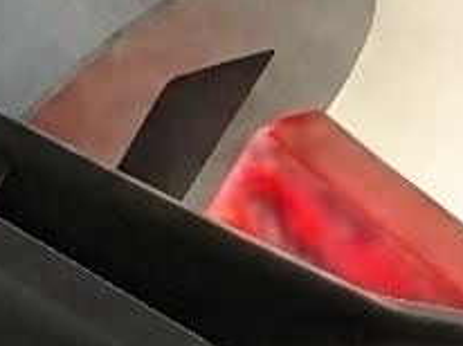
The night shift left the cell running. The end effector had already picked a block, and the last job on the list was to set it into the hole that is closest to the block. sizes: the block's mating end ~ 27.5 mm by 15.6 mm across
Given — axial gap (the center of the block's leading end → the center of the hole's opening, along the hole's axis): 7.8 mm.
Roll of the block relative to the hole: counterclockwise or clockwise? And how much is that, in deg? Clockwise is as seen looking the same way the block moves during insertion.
Clockwise, 12.5°
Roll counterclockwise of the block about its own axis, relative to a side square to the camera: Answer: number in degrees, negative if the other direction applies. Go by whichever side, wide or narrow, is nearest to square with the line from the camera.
27.2
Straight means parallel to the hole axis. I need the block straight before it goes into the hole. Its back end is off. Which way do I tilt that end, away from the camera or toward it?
Toward the camera.
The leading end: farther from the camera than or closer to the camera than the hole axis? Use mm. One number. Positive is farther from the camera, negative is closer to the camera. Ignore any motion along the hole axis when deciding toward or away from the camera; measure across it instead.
2.5
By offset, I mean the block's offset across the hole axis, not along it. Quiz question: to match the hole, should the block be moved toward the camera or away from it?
Toward it
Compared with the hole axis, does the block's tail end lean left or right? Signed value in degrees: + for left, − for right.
-8.5
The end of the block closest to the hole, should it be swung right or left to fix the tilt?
It should be swung right.
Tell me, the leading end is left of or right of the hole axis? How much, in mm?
Right, 0.4 mm
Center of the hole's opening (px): (168, 156)
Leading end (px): (222, 212)
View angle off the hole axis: 68.7°
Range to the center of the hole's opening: 16.1 cm
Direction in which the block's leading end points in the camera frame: [-0.77, -0.61, 0.17]
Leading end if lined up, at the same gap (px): (214, 208)
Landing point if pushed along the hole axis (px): (176, 160)
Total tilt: 9.2°
